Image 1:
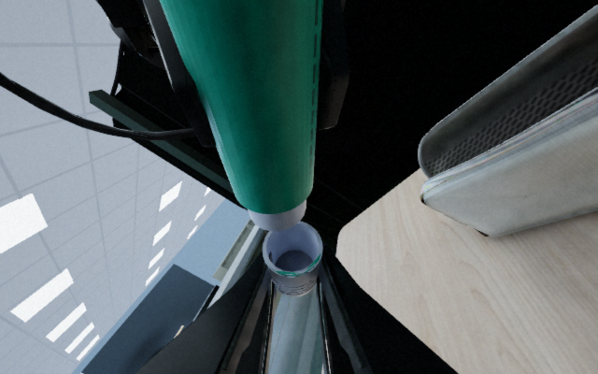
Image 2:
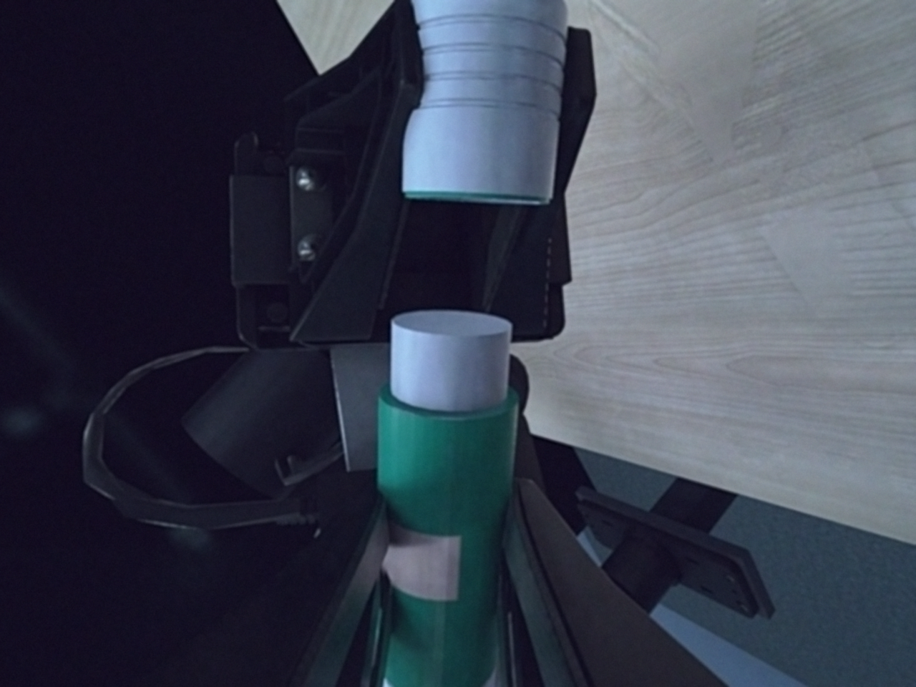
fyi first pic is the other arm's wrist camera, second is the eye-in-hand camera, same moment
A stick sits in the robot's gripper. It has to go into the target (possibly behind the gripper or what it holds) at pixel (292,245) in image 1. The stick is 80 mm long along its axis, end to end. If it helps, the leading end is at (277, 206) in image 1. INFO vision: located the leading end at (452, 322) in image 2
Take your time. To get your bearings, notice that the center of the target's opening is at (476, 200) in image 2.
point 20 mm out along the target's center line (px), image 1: (290, 217)
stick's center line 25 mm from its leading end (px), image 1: (268, 148)
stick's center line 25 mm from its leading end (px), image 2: (446, 458)
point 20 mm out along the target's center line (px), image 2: (470, 316)
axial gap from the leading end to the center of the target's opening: 0.0199 m
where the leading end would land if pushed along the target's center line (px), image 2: (457, 198)
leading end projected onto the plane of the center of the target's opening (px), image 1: (281, 234)
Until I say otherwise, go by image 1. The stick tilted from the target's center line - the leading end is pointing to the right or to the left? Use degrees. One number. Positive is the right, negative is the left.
0
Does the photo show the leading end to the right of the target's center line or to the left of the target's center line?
left
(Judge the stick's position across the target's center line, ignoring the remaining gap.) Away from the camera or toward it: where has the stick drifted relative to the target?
Away from it
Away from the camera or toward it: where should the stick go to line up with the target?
Toward it
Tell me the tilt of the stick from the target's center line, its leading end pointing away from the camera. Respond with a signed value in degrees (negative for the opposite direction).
0
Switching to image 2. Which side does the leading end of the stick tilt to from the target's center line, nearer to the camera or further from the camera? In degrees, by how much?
0 deg
